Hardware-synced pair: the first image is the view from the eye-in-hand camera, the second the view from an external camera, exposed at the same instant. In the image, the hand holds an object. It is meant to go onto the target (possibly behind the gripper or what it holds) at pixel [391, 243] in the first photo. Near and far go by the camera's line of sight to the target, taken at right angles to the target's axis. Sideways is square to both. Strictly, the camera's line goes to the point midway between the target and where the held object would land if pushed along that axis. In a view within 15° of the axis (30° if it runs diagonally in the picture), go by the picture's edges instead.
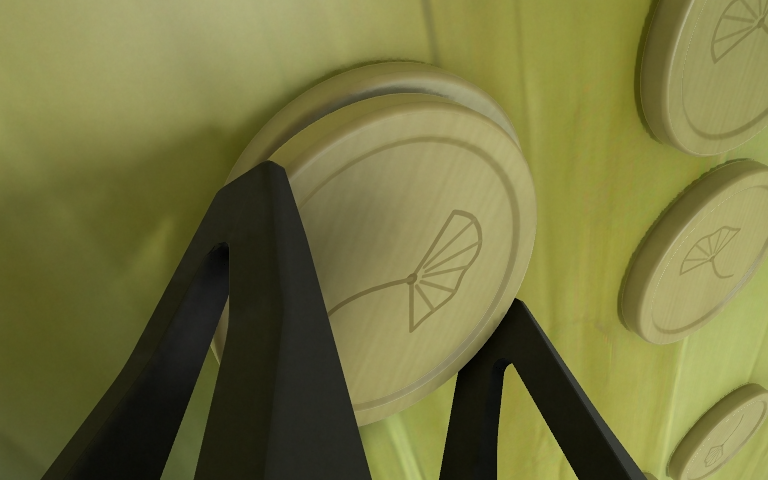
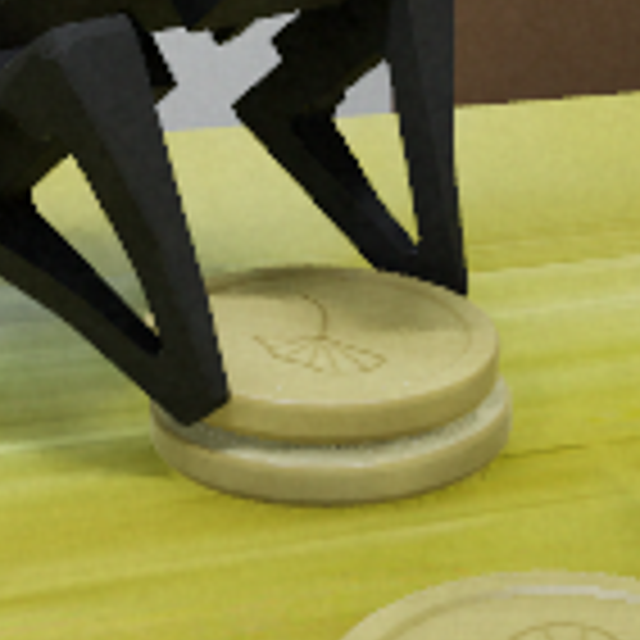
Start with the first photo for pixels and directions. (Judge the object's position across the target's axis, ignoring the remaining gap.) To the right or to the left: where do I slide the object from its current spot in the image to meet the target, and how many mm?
To the right, 5.6 mm
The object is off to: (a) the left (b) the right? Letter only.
a
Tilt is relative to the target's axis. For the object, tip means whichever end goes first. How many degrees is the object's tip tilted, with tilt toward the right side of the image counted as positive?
-3.6°
